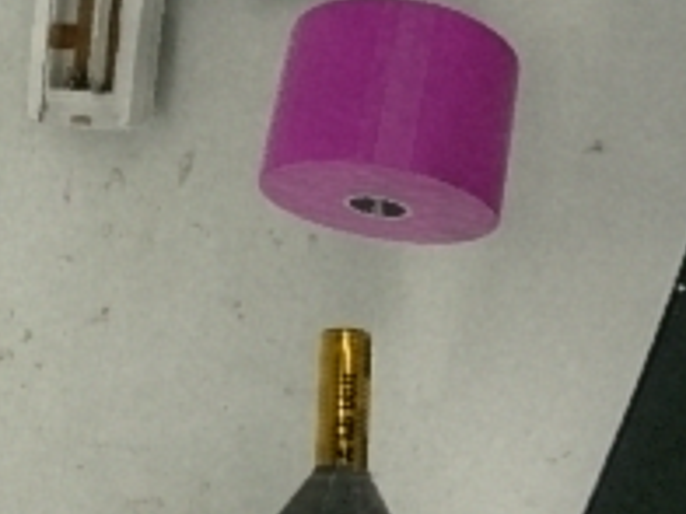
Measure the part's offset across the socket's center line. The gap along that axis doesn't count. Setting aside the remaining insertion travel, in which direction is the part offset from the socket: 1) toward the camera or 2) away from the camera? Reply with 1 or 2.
1
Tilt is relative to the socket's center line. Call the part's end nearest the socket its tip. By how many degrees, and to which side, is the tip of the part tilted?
8° to the left
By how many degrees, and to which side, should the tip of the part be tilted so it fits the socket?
8° to the right
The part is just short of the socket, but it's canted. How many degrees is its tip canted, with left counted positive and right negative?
+8°
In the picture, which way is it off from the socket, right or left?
left
